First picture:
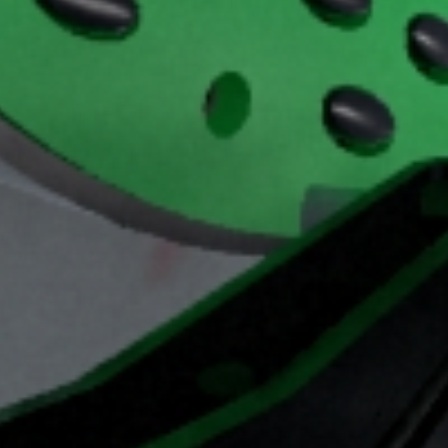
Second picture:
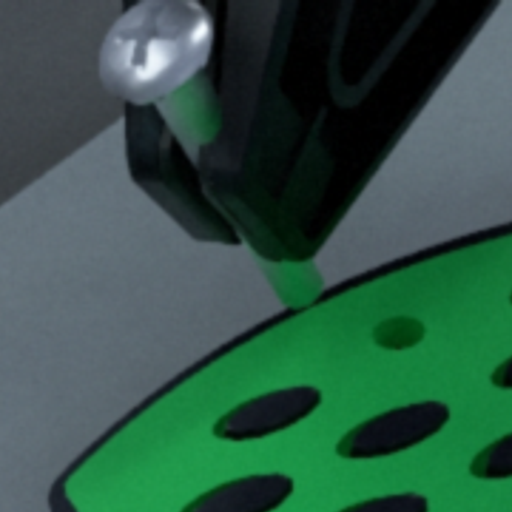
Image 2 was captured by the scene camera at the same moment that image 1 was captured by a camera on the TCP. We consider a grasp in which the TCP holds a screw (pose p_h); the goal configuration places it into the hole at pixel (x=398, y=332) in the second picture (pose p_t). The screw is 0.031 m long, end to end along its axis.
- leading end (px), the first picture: (308, 213)
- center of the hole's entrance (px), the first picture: (227, 104)
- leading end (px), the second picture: (301, 288)
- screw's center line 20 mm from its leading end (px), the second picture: (209, 138)
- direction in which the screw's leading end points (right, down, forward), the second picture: [0.43, 0.33, 0.84]
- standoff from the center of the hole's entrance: 4.2 mm
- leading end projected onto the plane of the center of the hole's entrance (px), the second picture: (305, 329)
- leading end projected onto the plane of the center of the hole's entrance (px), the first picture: (261, 200)
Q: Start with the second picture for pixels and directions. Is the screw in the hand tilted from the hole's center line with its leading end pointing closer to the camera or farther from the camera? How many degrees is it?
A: 20° farther
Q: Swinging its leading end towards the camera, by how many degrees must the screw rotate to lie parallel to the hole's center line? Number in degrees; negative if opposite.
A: 20
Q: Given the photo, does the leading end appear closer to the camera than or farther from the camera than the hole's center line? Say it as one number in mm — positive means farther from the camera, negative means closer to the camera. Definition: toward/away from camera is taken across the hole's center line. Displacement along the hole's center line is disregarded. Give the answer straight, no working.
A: 1.8
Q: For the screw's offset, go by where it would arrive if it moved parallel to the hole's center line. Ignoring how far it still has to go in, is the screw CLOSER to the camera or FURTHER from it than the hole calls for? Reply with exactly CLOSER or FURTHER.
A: FURTHER
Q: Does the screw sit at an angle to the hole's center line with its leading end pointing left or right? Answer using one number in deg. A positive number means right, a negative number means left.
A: 14
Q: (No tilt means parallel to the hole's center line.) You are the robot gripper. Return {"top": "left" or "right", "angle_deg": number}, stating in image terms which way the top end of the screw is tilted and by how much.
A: {"top": "left", "angle_deg": 14}
